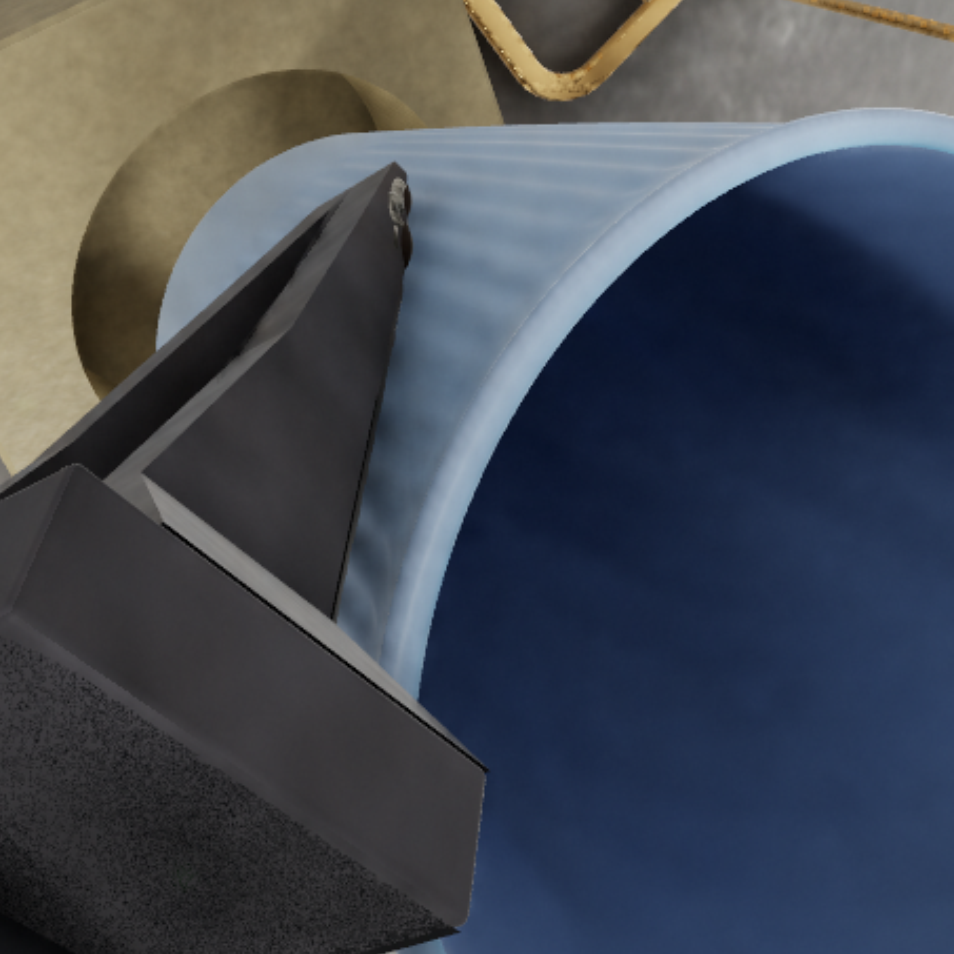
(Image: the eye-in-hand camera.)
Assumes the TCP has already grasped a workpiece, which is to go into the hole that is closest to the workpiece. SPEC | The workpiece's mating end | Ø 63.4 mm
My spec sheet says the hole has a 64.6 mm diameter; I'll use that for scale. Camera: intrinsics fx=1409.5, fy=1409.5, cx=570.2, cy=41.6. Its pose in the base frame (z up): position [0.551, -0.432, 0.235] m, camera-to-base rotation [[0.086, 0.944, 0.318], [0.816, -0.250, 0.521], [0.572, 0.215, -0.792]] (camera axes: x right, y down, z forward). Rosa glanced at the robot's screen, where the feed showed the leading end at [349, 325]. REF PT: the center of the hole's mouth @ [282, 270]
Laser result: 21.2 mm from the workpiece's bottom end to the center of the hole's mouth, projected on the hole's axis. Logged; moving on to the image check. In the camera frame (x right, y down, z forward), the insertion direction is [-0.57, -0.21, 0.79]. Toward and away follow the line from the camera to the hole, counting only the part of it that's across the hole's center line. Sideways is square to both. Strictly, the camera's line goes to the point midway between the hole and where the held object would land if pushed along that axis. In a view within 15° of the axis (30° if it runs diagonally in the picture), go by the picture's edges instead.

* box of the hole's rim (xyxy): [73, 69, 459, 462]
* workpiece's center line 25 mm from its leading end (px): [423, 369]
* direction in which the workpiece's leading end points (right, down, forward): [-0.52, -0.06, 0.85]
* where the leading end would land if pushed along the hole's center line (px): [288, 275]
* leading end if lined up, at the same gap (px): [342, 320]
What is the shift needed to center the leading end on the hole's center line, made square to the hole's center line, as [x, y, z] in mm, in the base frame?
[-1.2, -0.9, 0.0]
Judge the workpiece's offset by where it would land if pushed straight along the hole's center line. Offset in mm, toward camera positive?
-1.5 mm
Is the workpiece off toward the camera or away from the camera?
away from the camera
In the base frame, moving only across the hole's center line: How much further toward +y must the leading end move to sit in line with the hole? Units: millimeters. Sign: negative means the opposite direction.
-0.9
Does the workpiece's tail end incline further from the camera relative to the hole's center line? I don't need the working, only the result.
no
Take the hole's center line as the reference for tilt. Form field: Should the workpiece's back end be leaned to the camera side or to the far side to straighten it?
The back end should be leaned 9° to the far side.
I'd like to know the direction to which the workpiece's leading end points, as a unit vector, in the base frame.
[0.17, 0.03, -0.98]
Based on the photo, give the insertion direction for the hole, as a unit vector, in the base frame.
[0.00, 0.00, -1.00]
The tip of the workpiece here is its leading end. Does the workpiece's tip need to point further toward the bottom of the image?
No
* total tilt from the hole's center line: 10°
